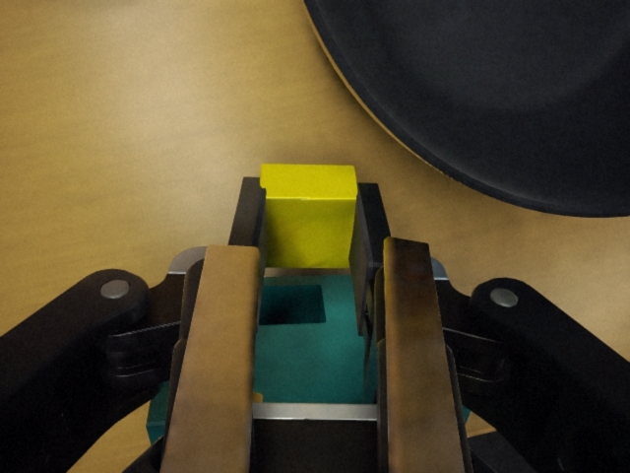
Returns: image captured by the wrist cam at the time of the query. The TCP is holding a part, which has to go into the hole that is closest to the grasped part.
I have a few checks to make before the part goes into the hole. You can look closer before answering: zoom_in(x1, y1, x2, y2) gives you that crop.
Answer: zoom_in(180, 140, 420, 380)
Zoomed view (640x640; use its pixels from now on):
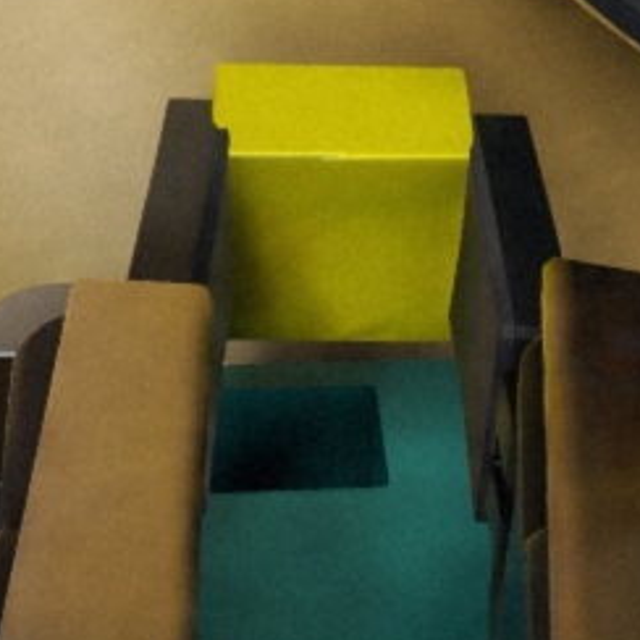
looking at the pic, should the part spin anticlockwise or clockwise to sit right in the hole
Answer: anticlockwise
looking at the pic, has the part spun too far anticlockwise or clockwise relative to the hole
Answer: clockwise
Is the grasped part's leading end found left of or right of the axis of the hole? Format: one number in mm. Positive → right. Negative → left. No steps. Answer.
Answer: +7.0
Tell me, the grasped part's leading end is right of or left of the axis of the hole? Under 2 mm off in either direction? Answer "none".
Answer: Right
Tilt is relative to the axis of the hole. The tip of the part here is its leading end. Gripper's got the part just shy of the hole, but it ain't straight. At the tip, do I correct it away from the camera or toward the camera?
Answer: Toward
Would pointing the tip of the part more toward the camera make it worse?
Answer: No
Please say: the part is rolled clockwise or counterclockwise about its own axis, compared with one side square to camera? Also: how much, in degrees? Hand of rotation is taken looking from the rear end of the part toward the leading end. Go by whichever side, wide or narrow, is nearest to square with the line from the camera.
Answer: Counterclockwise, 3.3 degrees
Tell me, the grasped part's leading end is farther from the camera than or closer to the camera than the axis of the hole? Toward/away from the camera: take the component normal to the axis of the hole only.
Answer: Closer
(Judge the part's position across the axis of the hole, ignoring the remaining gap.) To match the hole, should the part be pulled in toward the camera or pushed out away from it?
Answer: Pushed out
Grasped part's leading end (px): (332, 294)
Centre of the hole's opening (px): (269, 437)
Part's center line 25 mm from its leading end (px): (341, 115)
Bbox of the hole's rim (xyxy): [153, 384, 389, 495]
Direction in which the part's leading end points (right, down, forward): [-0.05, 0.72, 0.69]
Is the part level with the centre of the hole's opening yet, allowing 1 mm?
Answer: No
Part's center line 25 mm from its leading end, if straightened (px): (340, 104)
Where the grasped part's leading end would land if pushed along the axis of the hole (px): (325, 459)
